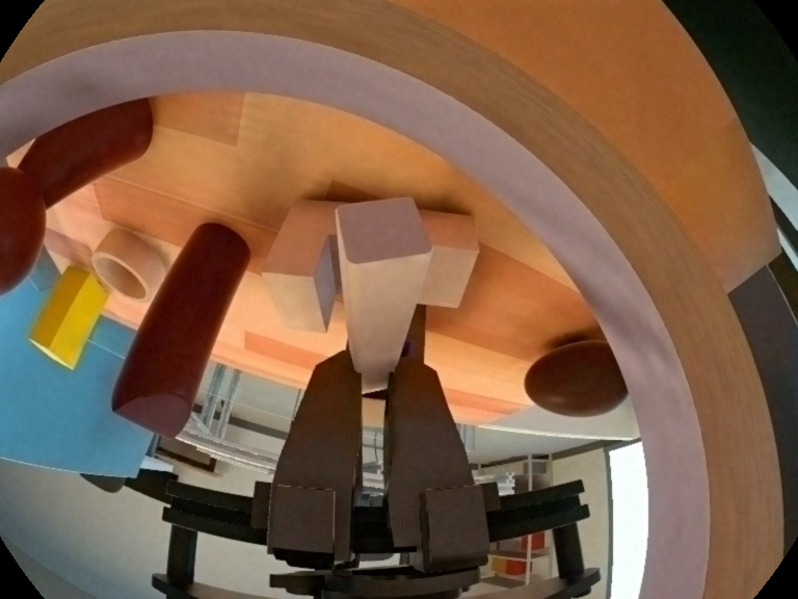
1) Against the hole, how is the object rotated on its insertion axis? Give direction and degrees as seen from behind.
Anticlockwise 20°
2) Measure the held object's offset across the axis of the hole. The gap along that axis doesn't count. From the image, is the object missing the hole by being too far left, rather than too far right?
Yes
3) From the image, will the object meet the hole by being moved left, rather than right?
No
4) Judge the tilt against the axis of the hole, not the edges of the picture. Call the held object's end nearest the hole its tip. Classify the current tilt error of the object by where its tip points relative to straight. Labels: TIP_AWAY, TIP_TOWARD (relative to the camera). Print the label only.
TIP_AWAY
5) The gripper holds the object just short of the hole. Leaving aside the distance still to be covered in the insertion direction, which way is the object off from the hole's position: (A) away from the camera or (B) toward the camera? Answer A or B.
B
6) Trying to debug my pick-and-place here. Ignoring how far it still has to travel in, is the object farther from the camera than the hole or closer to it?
Closer
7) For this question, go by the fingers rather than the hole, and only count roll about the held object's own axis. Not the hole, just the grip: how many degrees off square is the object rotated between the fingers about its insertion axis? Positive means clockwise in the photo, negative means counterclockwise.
-14°
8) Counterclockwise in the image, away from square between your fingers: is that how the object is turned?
Yes
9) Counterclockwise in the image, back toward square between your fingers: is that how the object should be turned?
No
